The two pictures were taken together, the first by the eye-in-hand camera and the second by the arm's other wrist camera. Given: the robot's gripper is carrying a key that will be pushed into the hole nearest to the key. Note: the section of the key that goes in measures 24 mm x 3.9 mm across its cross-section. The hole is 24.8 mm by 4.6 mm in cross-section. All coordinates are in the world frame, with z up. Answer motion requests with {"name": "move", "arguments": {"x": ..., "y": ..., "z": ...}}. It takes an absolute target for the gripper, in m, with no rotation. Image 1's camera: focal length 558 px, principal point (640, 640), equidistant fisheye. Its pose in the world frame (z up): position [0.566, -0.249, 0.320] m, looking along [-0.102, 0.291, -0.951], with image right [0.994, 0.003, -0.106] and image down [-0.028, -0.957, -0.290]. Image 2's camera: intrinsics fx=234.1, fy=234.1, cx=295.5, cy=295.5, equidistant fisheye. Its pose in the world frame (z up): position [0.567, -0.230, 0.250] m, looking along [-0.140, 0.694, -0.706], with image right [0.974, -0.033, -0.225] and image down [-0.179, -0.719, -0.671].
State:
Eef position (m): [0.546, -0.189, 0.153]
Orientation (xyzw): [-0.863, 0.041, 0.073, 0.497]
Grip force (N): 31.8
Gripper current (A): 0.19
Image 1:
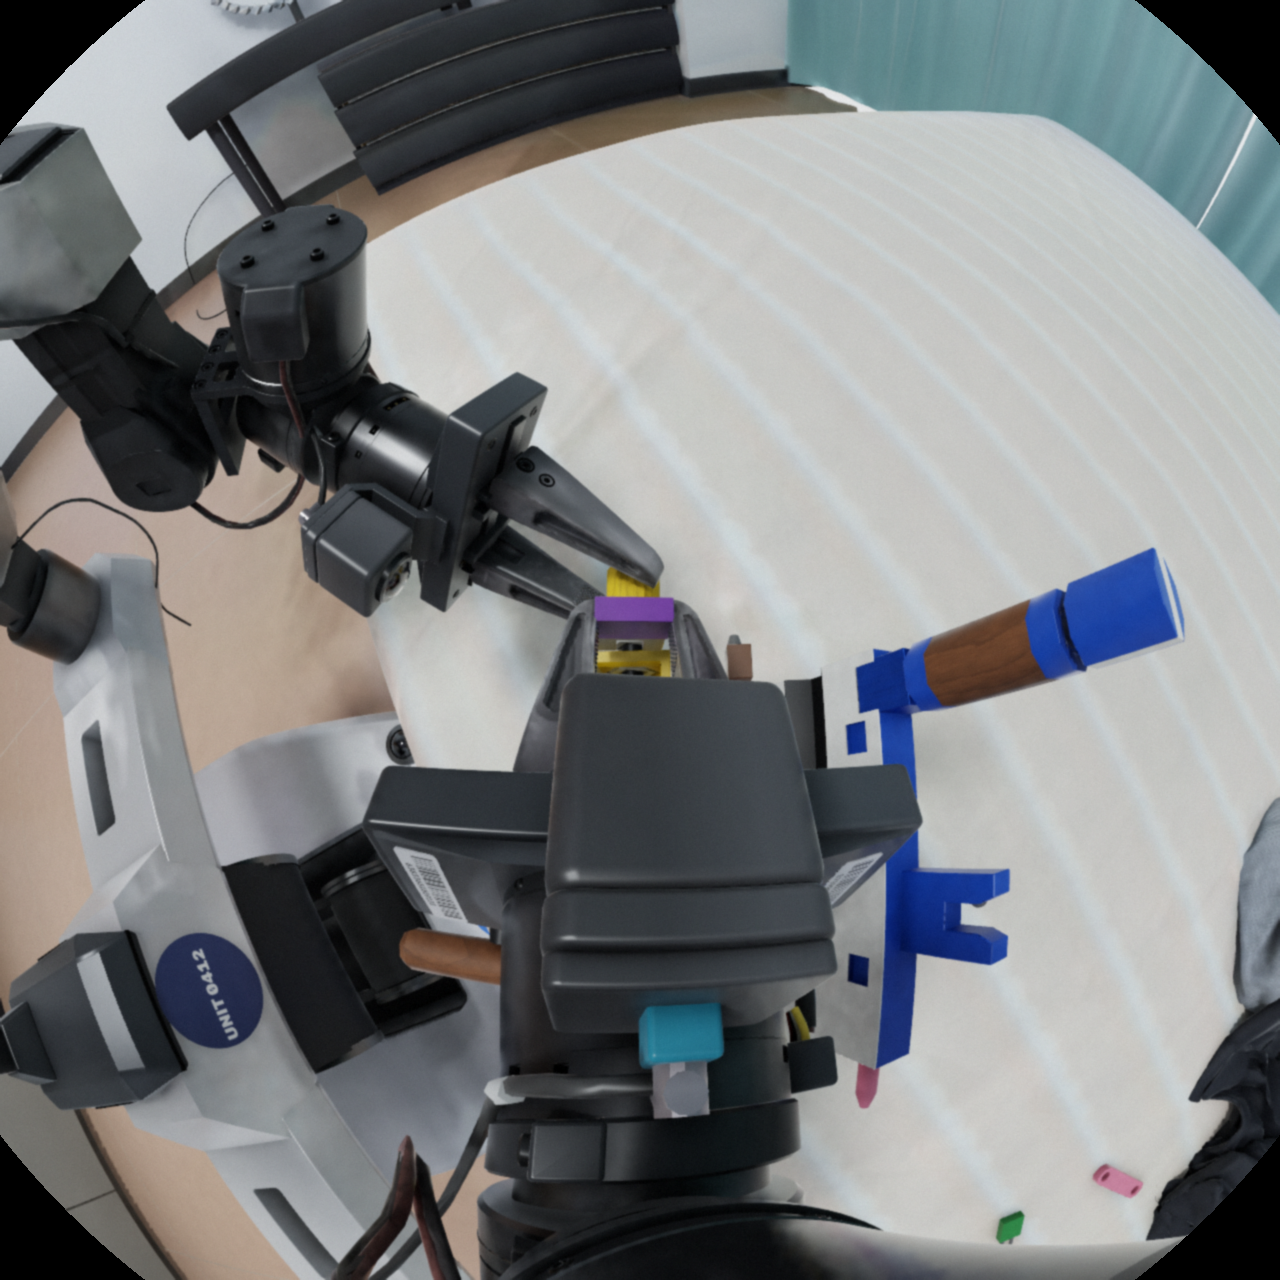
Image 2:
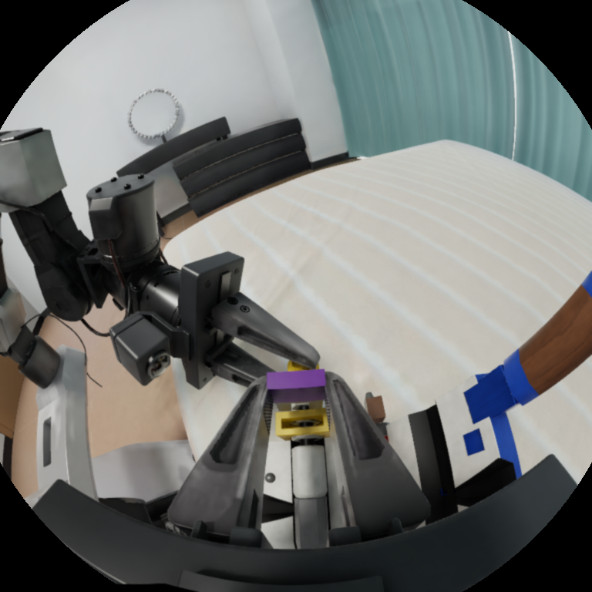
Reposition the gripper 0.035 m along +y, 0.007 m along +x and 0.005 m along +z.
{"name": "move", "arguments": {"x": 0.553, "y": -0.154, "z": 0.158}}

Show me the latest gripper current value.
0.19 A

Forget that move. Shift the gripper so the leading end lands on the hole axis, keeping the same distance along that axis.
{"name": "move", "arguments": {"x": 0.545, "y": -0.196, "z": 0.153}}
